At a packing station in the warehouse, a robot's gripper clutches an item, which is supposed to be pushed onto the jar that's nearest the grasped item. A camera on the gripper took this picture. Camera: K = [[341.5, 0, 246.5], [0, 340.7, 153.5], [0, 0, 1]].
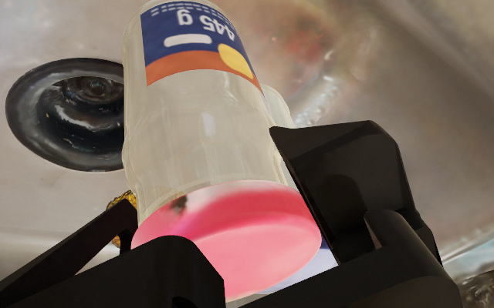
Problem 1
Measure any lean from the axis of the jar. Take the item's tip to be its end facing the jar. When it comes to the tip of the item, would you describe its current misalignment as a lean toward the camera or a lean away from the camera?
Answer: Away
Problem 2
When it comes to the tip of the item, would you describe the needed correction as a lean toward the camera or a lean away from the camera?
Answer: Toward
